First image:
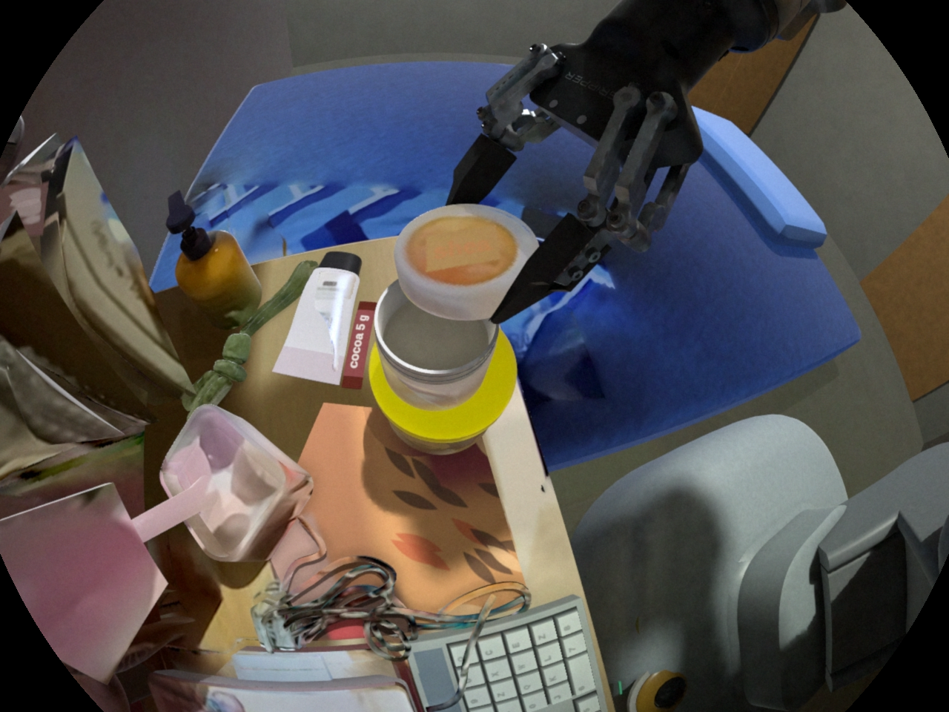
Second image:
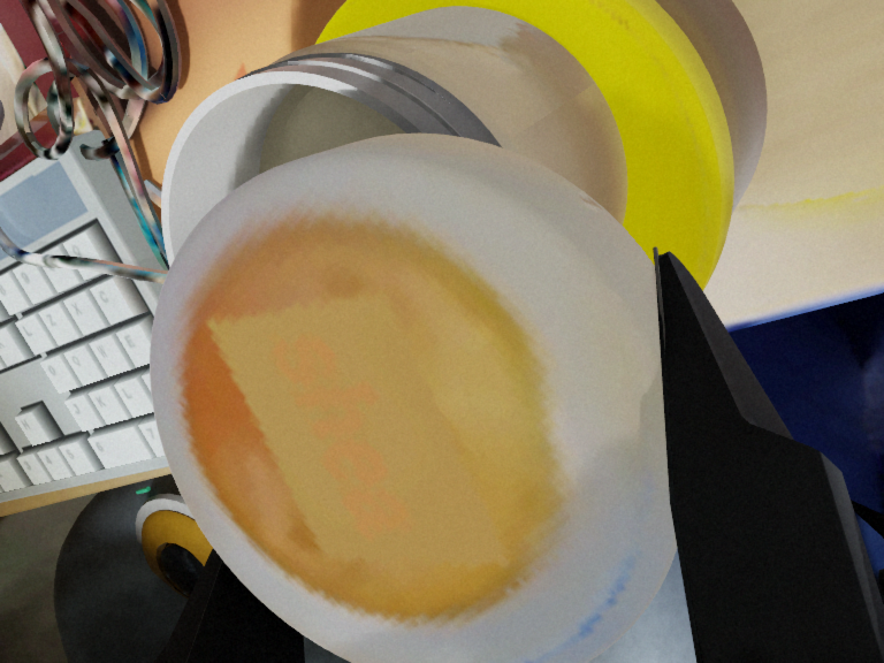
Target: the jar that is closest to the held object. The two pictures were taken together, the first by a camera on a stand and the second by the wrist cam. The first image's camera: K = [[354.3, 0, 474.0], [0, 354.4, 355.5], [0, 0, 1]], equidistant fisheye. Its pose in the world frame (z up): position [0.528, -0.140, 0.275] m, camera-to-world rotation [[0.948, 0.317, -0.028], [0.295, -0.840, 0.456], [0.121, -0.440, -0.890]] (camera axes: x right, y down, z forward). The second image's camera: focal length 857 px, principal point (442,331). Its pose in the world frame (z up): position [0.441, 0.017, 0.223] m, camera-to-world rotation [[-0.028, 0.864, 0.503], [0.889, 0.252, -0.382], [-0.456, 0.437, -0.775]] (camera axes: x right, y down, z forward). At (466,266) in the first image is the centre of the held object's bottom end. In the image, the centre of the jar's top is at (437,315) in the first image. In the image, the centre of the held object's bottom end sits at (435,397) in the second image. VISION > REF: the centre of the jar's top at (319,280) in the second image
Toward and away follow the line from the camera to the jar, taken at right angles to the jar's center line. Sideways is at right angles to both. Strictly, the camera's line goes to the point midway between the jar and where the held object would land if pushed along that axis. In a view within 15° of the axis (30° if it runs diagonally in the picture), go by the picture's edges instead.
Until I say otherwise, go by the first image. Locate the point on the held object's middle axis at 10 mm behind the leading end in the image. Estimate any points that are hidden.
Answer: (466,251)

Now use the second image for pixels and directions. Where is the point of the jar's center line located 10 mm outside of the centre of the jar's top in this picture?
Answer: (279,308)

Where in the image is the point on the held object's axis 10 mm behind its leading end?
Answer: (402,430)

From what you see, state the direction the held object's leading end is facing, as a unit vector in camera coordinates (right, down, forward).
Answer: [0.39, -0.33, 0.86]

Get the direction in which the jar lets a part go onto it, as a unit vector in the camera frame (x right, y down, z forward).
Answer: [0.46, -0.44, 0.78]

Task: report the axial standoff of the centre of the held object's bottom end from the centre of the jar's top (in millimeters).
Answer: 11.4

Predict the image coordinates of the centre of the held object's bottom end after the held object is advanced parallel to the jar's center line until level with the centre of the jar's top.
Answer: (471,357)

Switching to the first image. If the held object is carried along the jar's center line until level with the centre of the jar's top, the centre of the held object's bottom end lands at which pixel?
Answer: (464,280)

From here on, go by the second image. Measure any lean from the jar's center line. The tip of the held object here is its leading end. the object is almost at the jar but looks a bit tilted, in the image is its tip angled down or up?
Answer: its tip is angled down.

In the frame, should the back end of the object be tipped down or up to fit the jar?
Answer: down

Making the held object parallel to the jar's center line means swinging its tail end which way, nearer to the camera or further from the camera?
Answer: Further

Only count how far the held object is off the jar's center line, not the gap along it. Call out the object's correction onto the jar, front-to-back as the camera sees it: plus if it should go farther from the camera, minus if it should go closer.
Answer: +12.8 mm

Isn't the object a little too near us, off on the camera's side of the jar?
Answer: Yes
